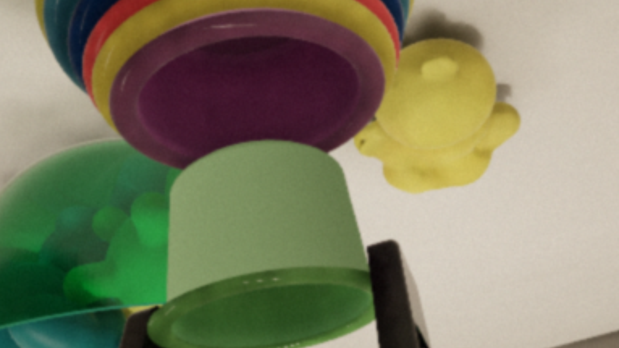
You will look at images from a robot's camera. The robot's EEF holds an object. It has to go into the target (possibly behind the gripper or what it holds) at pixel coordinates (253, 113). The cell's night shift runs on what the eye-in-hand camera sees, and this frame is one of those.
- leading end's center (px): (258, 182)
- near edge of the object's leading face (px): (252, 137)
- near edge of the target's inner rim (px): (244, 38)
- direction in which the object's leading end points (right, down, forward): [-0.16, -0.81, 0.56]
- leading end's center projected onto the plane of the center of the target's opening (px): (257, 177)
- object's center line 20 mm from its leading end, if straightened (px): (267, 256)
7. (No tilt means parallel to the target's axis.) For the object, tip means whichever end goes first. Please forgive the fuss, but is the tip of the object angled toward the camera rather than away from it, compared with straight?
No
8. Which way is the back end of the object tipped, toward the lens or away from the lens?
Toward the lens
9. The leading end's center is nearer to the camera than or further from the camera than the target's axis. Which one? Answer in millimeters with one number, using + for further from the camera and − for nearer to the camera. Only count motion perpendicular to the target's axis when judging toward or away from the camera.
30.1
